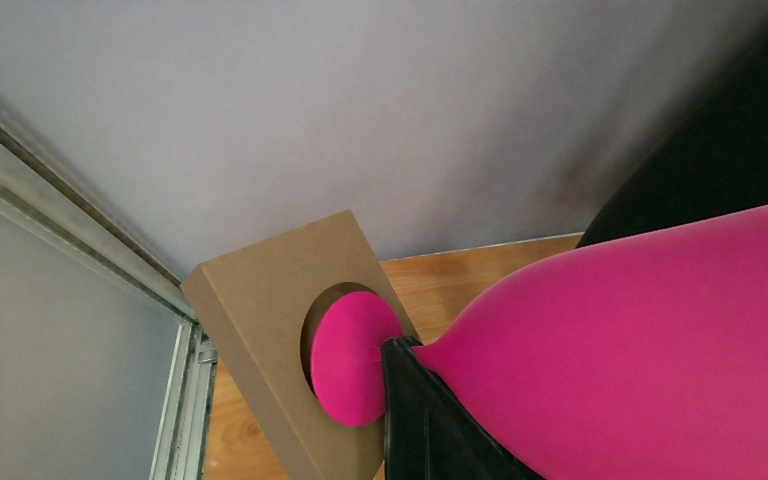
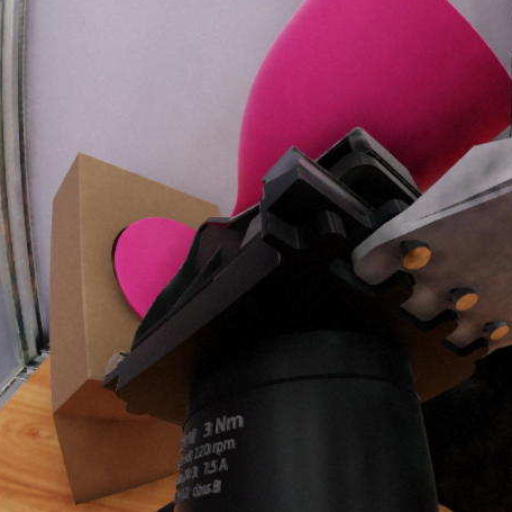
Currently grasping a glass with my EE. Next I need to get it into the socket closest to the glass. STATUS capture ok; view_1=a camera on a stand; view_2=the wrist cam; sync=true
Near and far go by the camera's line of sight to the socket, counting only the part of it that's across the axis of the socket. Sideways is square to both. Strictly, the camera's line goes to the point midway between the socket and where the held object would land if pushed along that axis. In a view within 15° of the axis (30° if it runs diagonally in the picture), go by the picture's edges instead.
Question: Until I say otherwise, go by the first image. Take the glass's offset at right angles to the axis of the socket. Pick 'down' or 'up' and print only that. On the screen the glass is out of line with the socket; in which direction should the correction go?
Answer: up

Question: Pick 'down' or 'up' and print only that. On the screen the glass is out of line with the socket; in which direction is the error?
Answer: down

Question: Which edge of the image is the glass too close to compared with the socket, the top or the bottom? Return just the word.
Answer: bottom

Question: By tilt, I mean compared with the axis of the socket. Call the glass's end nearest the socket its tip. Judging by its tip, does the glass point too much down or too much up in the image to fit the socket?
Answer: up

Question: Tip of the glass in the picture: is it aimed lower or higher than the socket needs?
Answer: higher
